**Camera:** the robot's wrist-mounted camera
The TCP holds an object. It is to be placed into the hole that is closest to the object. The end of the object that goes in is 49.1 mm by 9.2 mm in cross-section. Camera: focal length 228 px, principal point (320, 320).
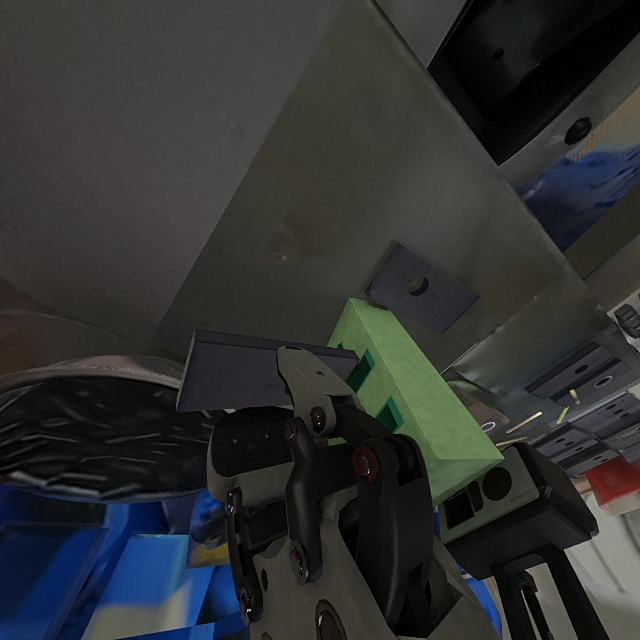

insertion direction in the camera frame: [0.93, 0.18, 0.32]
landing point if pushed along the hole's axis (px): (349, 378)
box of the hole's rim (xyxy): [337, 354, 371, 416]
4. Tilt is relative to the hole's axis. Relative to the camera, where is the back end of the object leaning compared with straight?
Toward the camera
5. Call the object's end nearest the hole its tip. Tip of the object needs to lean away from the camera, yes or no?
No
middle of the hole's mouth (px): (352, 387)
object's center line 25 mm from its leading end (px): (313, 377)
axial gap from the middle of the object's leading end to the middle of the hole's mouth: 7.9 mm
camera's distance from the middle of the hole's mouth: 17.8 cm
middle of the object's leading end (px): (340, 377)
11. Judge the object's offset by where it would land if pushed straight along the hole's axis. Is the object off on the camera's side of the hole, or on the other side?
the other side
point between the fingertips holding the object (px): (272, 374)
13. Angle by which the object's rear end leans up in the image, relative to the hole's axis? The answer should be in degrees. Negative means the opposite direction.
-5
